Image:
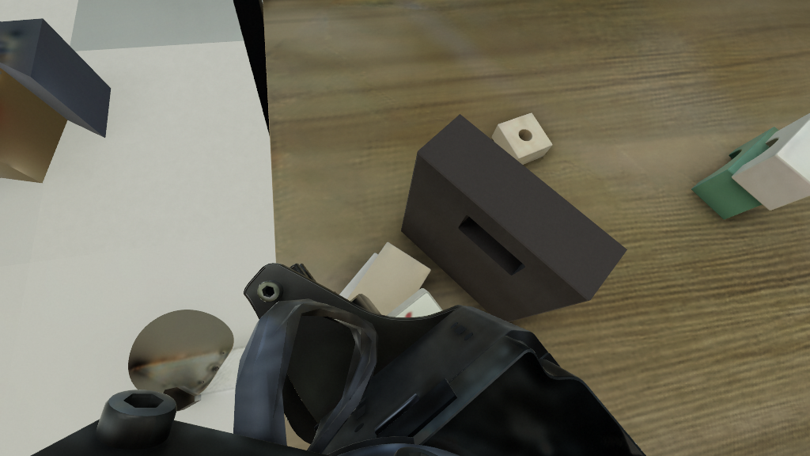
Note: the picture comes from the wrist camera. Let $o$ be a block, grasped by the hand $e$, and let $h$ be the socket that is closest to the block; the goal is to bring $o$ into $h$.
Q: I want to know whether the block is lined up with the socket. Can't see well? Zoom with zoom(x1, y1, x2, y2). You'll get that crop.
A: zoom(390, 180, 600, 390)
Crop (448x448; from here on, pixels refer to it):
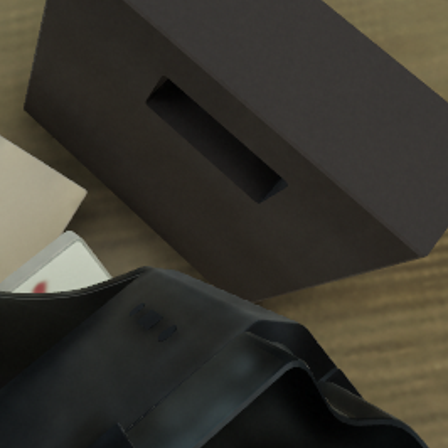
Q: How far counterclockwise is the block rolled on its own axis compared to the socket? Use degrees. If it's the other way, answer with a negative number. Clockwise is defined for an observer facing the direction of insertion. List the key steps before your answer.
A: Across its leading end, its midline runs from [74, 230] to [170, 347]
Matched to the socket, that would run from [73, 230] to [173, 350]
So it's rolled about 11° clockwise
So: -11
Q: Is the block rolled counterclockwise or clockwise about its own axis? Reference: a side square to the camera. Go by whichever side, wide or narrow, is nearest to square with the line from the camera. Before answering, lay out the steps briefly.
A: Across its leading end, its midline runs from [74, 230] to [170, 347]
Square to the camera, that would run from [73, 230] to [173, 350]
So it's rolled about 14° clockwise
So: clockwise
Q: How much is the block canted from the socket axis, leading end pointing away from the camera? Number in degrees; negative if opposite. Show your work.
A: If it were straight, the block would be seen about 78° from end-on
It's seen about 88° from end-on
Its rear end leans 88 - 78 = 10° away from the camera, so its leading end points toward the camera
So: -10
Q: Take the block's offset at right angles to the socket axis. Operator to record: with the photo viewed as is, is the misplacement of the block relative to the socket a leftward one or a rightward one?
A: Rightward
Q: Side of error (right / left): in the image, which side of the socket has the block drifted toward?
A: Right
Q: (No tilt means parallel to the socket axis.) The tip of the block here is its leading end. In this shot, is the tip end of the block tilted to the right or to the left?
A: It's tilted to the right.
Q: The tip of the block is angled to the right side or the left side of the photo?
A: It is angled to the right side.
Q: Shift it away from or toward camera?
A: Toward
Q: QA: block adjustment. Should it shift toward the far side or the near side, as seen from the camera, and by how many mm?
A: Near side, 4.7 mm
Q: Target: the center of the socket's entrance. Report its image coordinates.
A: [212, 141]
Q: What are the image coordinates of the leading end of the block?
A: [122, 289]
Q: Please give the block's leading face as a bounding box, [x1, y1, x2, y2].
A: [69, 227, 180, 357]
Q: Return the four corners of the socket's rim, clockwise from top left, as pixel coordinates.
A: [163, 73], [290, 185], [258, 204], [144, 103]
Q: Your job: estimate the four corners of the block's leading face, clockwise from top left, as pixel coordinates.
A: [69, 227], [79, 234], [180, 357], [161, 338]
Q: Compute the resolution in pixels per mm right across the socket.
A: 5.0
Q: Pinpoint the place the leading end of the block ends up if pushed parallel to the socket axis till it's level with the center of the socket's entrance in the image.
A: [229, 168]
